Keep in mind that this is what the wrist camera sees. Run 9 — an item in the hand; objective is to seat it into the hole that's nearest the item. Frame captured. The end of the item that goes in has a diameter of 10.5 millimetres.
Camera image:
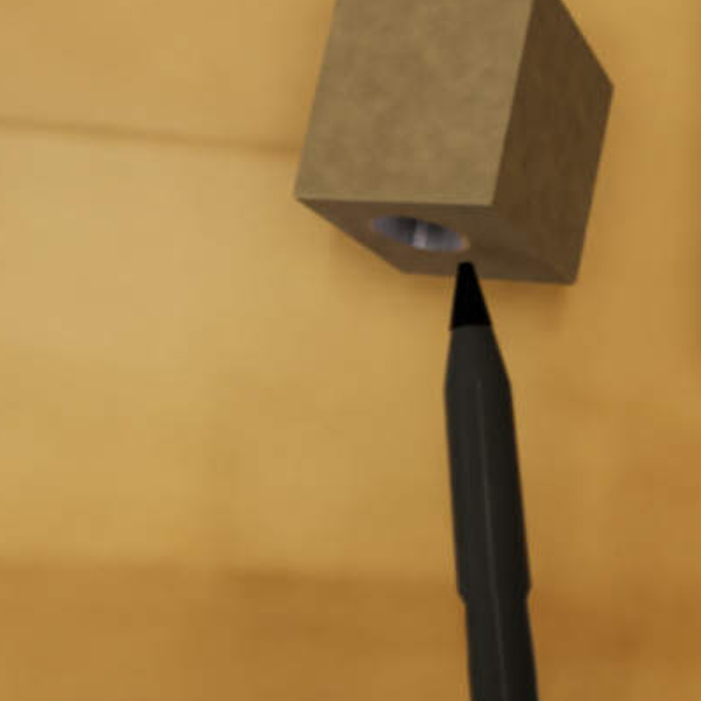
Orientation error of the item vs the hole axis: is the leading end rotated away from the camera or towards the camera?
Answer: Towards
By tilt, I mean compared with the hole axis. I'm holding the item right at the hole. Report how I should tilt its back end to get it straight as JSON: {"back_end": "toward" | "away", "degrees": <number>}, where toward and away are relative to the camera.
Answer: {"back_end": "toward", "degrees": 2}
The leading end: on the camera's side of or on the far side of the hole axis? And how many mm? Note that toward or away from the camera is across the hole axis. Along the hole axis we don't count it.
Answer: 1 mm to the camera's side
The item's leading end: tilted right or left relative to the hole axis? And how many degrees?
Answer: 16 deg left
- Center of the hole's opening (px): [418, 234]
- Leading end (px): [465, 263]
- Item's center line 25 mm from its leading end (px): [480, 432]
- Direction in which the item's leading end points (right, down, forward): [-0.09, -1.00, 0.04]
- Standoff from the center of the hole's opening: 3 mm
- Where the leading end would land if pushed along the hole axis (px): [469, 243]
